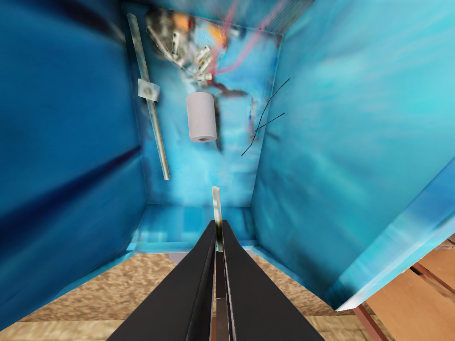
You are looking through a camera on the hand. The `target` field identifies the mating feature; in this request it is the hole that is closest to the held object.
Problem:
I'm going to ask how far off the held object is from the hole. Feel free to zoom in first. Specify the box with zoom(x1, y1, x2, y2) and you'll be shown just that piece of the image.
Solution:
zoom(150, 120, 260, 230)
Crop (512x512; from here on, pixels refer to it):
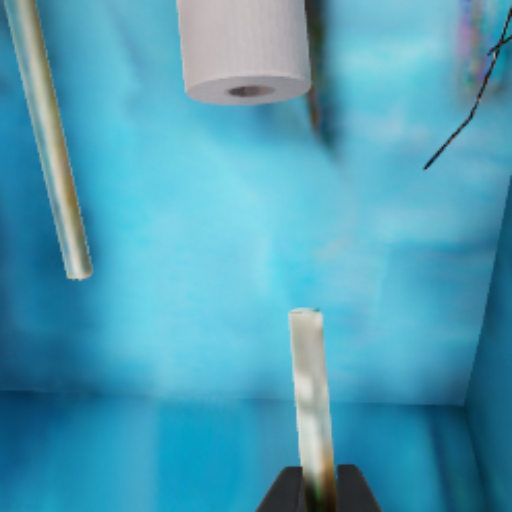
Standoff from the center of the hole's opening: 0.0337 m
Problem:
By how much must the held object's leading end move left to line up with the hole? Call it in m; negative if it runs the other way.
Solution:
0.0054
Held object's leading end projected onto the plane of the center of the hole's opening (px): (286, 97)
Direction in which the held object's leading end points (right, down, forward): [-0.08, -1.00, 0.01]
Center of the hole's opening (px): (249, 91)
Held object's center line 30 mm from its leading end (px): (320, 499)
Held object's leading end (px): (304, 309)
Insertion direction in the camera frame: [-0.09, -1.00, 0.00]
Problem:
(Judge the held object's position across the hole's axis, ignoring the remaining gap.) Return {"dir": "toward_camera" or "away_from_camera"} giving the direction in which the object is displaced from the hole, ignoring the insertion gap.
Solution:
{"dir": "away_from_camera"}
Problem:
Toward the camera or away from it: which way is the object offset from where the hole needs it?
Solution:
Away
